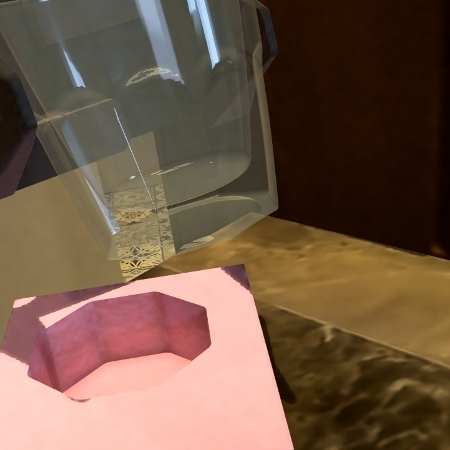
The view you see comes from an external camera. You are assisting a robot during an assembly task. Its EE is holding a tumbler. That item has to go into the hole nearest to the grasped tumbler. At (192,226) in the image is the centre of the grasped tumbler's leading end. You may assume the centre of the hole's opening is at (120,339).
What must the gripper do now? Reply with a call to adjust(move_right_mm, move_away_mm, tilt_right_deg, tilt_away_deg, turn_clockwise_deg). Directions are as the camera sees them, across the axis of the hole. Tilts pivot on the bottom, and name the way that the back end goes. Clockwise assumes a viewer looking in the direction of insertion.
adjust(-33.6, 19.6, 8, -9, 0)
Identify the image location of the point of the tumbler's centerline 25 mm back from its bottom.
(169,154)
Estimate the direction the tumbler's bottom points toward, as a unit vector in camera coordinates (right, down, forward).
[0.26, 0.87, 0.41]
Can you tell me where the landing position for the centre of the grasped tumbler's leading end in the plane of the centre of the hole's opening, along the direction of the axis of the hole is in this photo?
(212,348)
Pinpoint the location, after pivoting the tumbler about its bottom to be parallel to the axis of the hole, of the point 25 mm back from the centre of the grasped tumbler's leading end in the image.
(180,155)
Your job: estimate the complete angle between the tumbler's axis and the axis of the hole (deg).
11.6°
